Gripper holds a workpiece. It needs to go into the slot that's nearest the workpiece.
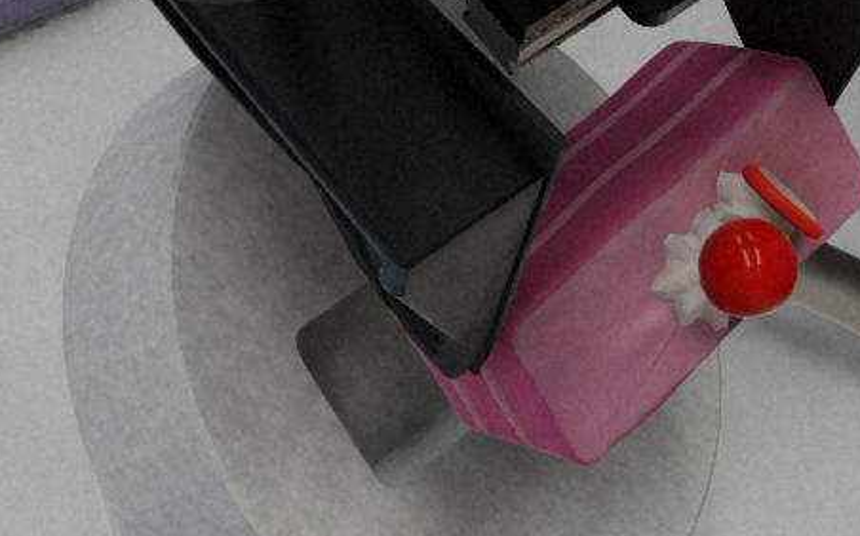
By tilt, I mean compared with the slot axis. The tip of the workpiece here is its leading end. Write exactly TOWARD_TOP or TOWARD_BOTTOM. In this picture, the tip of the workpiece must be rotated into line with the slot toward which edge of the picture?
TOWARD_BOTTOM

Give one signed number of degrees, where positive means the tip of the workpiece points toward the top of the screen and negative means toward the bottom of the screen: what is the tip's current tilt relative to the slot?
18

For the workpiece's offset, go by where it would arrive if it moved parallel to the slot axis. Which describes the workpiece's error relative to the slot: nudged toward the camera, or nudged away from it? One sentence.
It's nudged toward the camera.

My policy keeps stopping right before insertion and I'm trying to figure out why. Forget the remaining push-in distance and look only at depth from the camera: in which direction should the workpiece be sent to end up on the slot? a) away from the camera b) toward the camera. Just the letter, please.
a

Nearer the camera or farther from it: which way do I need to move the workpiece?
Farther from it.

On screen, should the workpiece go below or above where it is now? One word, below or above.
below

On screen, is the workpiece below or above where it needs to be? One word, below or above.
above

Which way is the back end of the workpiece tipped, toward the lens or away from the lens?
Toward the lens

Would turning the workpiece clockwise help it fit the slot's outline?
Yes.
